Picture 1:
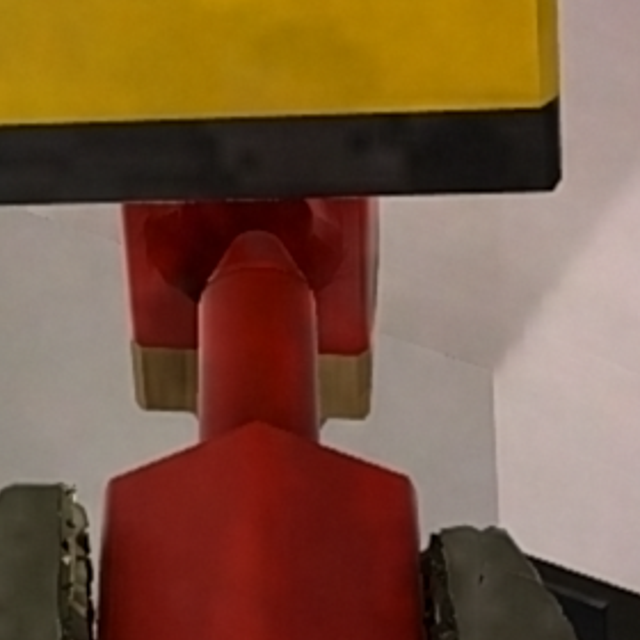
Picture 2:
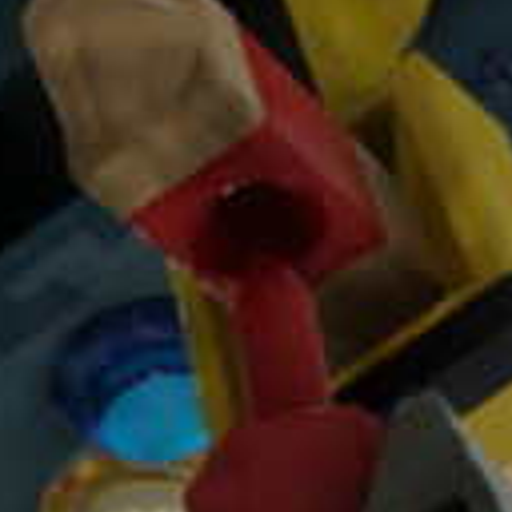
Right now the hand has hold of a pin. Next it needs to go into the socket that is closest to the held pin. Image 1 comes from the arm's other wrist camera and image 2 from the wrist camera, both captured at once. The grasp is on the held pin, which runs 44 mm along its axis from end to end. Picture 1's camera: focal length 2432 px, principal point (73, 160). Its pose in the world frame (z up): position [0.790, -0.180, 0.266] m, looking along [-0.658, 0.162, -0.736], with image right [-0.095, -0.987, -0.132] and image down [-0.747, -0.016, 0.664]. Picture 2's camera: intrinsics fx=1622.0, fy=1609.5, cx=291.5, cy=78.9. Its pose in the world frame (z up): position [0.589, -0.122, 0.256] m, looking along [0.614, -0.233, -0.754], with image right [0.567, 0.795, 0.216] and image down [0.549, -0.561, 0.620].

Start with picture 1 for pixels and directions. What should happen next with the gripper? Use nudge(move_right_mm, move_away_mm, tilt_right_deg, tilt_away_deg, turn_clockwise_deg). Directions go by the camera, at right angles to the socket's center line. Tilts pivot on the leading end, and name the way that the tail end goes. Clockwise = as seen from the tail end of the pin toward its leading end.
nudge(-0.8, 1.9, -5, 0, 0)
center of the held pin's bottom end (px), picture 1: (256, 245)
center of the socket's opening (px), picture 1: (243, 241)
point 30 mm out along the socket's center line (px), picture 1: (199, 621)
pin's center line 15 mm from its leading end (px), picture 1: (258, 428)
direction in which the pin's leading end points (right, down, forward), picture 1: [0.05, -0.68, 0.73]
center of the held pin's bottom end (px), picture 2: (265, 264)
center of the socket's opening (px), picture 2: (258, 231)
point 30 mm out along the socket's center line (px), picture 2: (338, 504)
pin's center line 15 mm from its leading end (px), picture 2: (288, 399)
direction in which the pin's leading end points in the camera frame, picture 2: [-0.14, -0.65, 0.74]
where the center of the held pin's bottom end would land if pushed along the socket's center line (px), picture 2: (260, 247)
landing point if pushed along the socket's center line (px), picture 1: (259, 221)
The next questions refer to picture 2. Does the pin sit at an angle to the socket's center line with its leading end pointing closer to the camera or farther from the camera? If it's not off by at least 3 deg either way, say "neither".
neither
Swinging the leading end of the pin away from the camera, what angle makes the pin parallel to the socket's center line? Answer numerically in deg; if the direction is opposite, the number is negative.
+1
